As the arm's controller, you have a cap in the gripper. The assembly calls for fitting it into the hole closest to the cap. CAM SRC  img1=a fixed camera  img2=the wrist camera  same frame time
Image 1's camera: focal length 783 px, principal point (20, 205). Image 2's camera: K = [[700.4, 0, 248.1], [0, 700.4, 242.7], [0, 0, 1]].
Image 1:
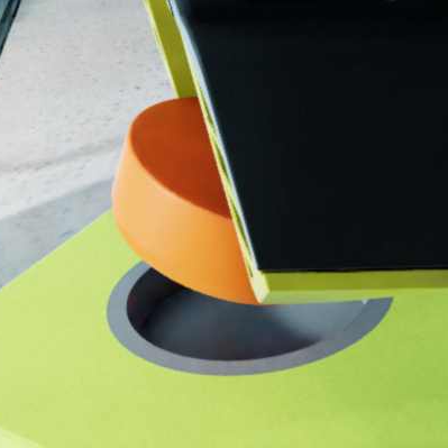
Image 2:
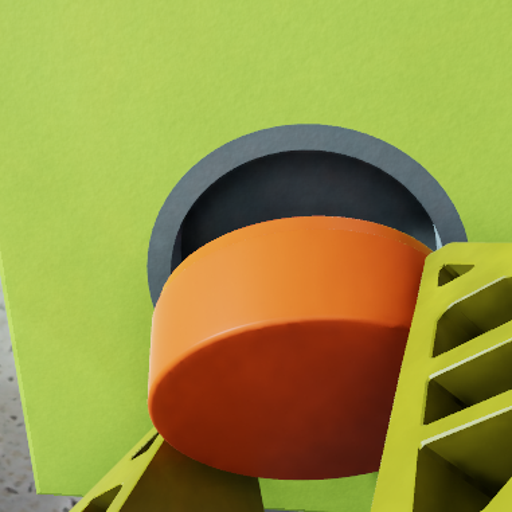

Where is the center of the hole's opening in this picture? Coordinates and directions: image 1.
(242, 289)

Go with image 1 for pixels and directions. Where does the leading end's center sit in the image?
(226, 226)

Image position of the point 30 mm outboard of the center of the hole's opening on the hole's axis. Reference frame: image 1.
(220, 166)

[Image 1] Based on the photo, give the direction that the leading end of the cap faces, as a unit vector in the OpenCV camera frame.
[-0.12, 0.81, 0.58]

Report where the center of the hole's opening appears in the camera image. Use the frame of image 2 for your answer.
(305, 281)

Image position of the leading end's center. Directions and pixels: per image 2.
(306, 316)

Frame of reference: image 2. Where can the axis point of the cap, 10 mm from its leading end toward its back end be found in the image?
(310, 367)

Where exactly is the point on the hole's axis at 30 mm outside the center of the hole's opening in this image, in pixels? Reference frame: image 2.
(301, 372)

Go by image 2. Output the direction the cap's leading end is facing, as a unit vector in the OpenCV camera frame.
[-0.01, -0.75, 0.66]

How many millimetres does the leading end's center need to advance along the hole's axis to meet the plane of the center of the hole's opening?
15.6 mm

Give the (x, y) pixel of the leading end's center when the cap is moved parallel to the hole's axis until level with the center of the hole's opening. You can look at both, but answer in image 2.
(307, 275)

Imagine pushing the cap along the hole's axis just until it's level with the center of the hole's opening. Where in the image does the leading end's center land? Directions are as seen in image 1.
(237, 287)

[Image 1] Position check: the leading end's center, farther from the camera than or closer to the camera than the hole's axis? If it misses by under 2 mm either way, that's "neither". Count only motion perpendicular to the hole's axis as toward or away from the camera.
neither

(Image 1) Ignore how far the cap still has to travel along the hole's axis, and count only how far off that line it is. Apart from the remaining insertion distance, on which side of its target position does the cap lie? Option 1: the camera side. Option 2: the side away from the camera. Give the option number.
2

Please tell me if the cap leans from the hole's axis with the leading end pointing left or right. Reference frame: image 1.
Left

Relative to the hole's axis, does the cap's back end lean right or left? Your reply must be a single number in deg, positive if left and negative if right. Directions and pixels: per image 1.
-23

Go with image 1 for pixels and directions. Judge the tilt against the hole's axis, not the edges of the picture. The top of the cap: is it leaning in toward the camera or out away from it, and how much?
In toward the camera, 10 degrees

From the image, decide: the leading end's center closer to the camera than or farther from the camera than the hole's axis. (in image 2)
Closer

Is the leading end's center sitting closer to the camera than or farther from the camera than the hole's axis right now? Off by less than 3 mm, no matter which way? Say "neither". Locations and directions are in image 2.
neither

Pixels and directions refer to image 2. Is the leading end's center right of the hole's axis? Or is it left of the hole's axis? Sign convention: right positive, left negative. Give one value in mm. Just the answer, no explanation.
0.3
